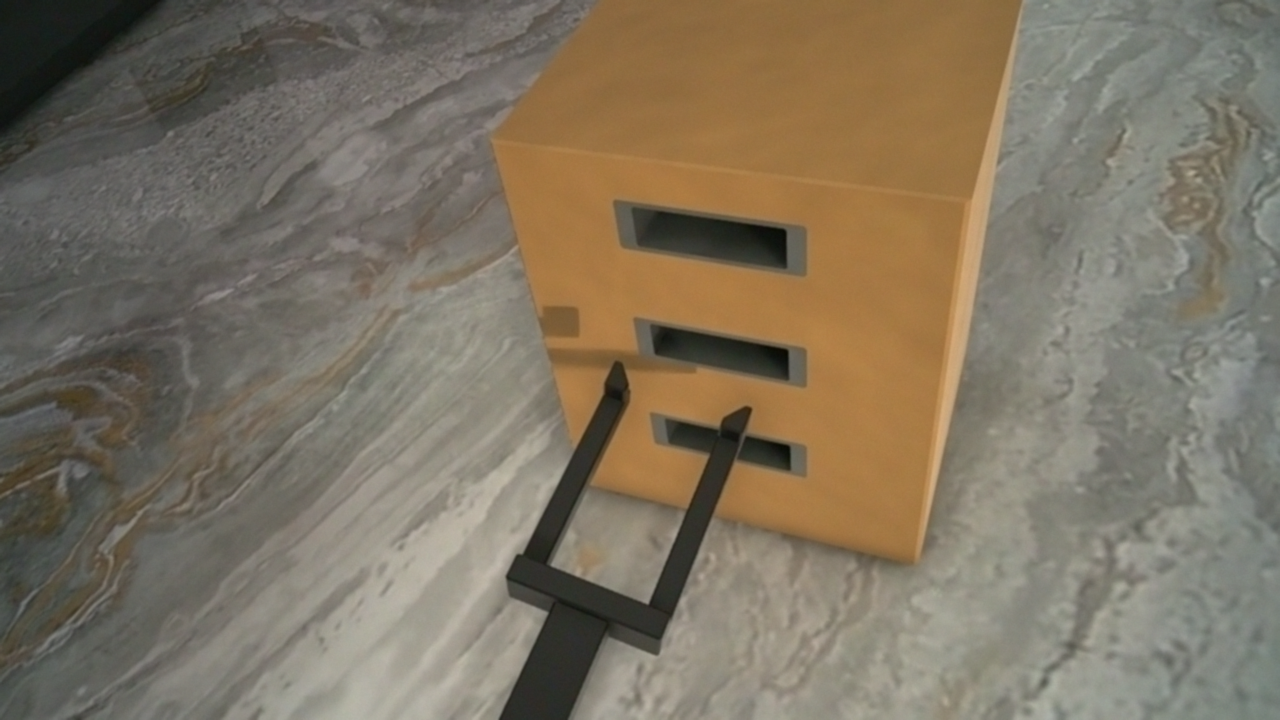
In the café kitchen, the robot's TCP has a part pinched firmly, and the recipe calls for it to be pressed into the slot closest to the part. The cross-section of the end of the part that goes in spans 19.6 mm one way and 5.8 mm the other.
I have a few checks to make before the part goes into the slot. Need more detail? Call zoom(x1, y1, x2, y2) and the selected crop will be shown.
zoom(530, 240, 1010, 720)
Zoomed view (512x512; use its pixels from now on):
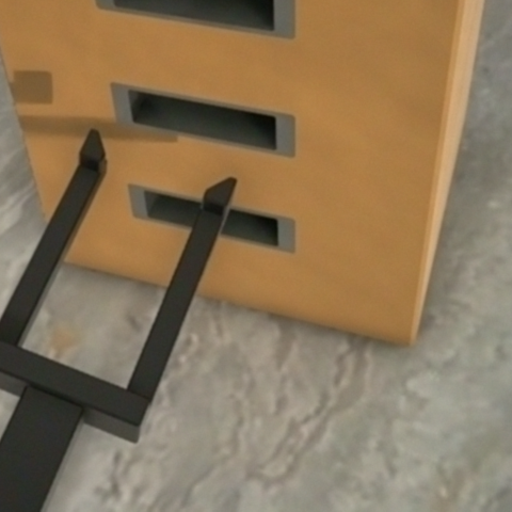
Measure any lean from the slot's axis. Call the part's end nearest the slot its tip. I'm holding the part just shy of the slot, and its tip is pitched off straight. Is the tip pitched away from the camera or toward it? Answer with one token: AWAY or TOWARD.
TOWARD
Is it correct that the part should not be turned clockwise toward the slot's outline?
Yes
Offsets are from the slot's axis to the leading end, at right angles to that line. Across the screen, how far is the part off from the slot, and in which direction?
2.3 mm to the left
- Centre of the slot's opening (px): (201, 119)
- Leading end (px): (162, 164)
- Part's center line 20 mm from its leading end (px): (103, 296)
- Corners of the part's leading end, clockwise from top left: (91, 126), (238, 177), (232, 202), (90, 152)
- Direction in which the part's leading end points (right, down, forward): [0.37, -0.75, 0.55]
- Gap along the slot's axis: 9.5 mm
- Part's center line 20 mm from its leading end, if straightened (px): (104, 289)
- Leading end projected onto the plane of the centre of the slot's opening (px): (186, 112)
